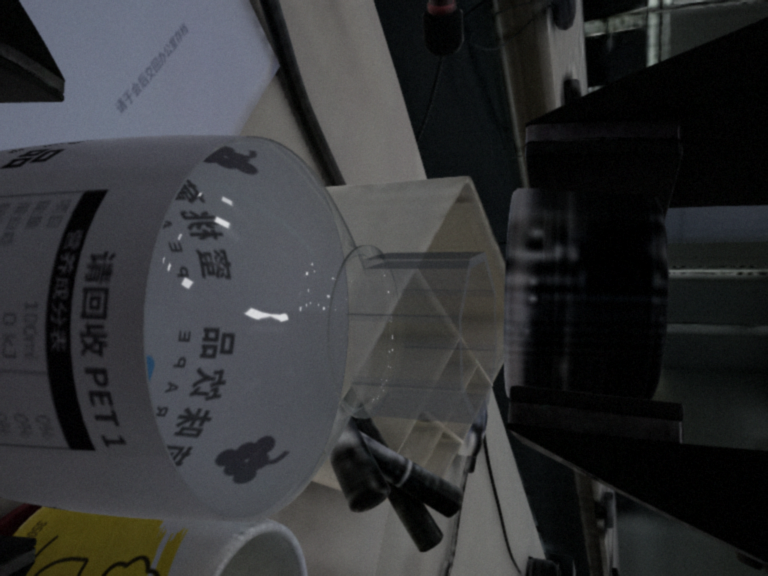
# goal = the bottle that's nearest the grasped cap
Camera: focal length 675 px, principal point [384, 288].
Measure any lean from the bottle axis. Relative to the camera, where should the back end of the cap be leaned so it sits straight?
Toward the camera

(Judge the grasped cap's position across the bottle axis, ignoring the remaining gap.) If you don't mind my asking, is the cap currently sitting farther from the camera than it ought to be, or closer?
farther

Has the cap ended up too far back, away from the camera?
Yes

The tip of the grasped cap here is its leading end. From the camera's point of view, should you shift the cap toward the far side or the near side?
The near side

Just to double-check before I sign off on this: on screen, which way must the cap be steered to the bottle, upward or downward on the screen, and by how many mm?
Downward, 6 mm

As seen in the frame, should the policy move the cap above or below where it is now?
Below

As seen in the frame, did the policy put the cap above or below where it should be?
Above
